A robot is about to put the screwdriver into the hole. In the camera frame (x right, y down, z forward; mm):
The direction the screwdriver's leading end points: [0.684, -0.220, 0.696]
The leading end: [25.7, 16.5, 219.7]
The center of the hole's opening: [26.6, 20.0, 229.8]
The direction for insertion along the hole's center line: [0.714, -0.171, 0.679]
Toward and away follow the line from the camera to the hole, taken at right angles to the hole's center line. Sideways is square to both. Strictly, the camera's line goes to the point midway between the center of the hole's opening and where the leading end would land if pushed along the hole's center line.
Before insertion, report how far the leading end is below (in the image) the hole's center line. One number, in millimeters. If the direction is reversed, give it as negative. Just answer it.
-2

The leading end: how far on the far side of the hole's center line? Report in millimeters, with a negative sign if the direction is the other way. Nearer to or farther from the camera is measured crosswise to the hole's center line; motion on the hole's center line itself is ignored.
-8

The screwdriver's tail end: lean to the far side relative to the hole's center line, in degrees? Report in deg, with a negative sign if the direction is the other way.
-1

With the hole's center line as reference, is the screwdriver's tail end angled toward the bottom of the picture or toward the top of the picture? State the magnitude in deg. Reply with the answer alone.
3° down
